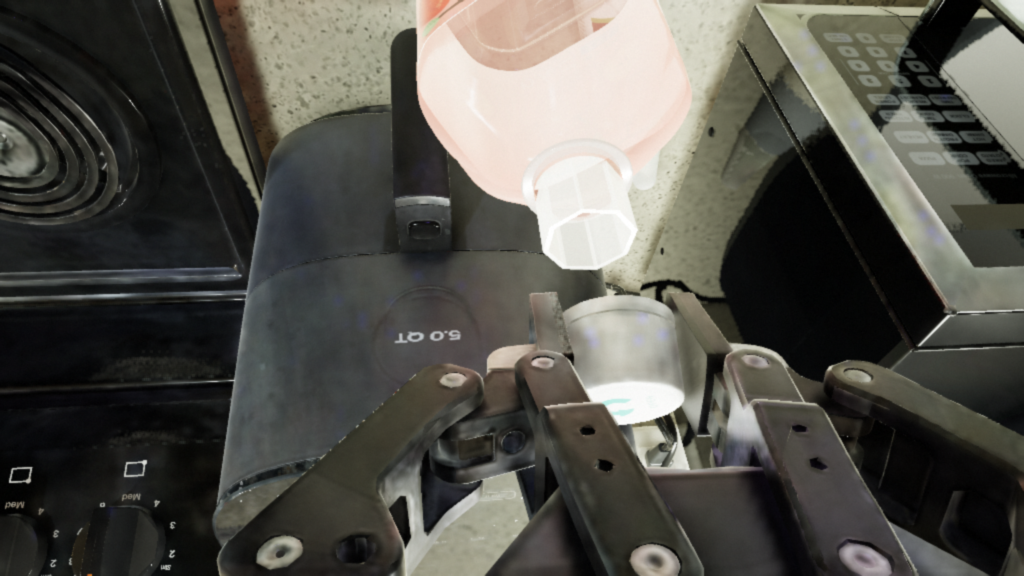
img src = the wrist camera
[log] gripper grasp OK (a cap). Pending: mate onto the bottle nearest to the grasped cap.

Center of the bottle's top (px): [589, 241]
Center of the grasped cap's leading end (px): [613, 323]
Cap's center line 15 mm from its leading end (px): [620, 375]
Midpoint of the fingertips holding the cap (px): [608, 325]
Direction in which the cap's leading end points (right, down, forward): [-0.02, -0.86, 0.52]
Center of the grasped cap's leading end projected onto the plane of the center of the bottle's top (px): [599, 262]
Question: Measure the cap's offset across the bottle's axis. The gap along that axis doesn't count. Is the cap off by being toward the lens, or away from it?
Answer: Away from the lens, 10.2 mm.
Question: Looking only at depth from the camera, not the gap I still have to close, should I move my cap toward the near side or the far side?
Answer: Toward the near side.
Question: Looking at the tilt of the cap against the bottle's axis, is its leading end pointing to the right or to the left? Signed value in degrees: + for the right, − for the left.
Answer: 6
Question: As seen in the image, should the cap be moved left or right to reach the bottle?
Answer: Left
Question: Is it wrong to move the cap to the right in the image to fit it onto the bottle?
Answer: Yes
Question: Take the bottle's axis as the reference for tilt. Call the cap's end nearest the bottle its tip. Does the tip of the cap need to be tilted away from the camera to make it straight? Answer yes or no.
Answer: yes
